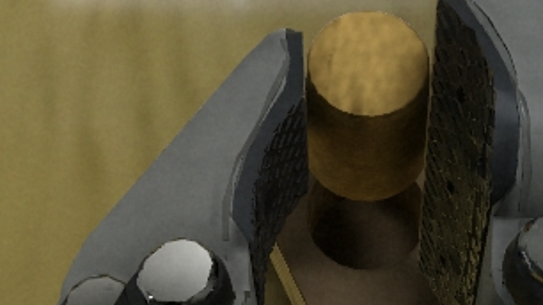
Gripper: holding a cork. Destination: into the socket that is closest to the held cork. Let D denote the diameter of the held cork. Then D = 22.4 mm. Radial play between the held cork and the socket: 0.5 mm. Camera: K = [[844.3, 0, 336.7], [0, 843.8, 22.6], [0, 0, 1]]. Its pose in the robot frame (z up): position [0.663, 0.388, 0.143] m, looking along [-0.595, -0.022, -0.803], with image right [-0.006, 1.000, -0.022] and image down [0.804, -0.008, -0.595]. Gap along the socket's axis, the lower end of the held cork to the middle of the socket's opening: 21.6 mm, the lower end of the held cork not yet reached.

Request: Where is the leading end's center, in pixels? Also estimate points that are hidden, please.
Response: (366, 140)
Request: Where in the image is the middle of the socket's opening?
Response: (366, 211)
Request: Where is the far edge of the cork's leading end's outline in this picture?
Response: (366, 83)
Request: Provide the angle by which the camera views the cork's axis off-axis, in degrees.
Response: 22.3
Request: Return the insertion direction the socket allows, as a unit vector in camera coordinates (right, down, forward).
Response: [0.02, 0.59, 0.80]
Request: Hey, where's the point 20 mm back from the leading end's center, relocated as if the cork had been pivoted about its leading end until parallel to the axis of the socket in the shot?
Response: (366, 79)
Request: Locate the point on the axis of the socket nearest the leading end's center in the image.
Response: (366, 159)
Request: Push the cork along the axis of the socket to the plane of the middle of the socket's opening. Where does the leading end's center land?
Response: (365, 193)
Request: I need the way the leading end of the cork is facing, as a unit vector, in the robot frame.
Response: [-0.11, 0.00, -0.99]
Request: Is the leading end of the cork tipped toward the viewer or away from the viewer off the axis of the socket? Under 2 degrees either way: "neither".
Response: Away
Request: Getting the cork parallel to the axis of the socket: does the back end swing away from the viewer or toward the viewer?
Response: Away
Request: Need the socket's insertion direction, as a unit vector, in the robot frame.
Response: [0.00, 0.00, -1.00]
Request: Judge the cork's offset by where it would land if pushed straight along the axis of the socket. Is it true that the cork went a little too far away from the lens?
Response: Yes
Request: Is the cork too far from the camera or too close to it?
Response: Too far from the camera, by 3.7 mm.
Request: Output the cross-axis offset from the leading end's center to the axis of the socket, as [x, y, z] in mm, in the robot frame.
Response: [3.7, 0.1, 0.0]
